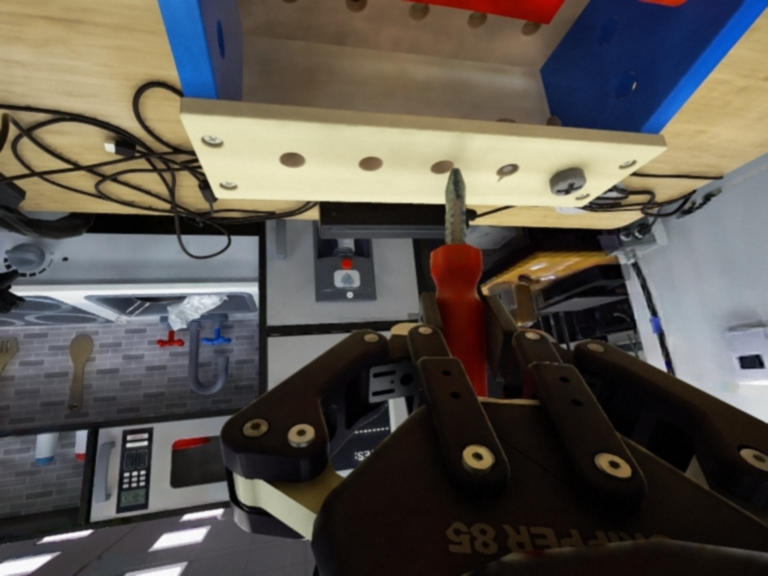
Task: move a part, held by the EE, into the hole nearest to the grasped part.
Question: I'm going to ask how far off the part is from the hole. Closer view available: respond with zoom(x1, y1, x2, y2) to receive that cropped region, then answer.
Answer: zoom(430, 130, 530, 230)
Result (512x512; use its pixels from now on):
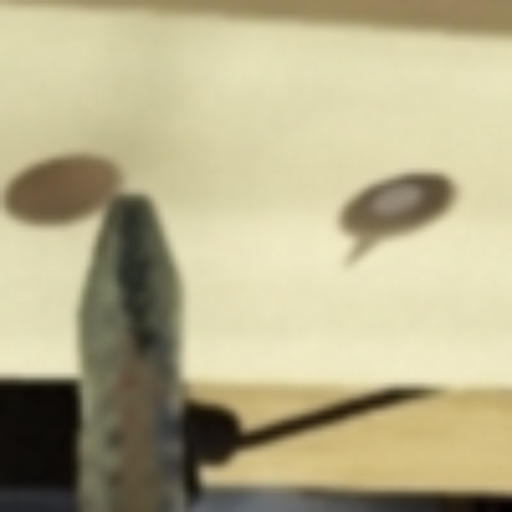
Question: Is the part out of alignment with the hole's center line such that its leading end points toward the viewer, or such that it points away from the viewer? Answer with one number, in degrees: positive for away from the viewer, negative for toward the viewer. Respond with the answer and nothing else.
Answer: 9
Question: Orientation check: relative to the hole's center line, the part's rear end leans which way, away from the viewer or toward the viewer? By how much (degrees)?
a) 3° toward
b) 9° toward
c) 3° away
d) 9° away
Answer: b
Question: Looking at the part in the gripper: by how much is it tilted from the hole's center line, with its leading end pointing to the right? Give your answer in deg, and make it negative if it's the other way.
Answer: 7
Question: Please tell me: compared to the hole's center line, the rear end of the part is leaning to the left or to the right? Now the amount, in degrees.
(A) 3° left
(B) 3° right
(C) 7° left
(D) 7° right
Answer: C
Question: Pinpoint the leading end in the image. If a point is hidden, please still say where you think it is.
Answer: (129, 204)
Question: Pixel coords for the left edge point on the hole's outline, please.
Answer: (7, 204)
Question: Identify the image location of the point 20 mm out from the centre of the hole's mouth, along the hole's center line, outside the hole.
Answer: (87, 358)
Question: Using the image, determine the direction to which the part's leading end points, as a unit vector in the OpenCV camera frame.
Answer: [0.07, -0.93, 0.37]
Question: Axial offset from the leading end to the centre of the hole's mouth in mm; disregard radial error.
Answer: 4 mm
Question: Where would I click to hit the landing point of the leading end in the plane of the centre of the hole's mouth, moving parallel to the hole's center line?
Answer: (124, 170)
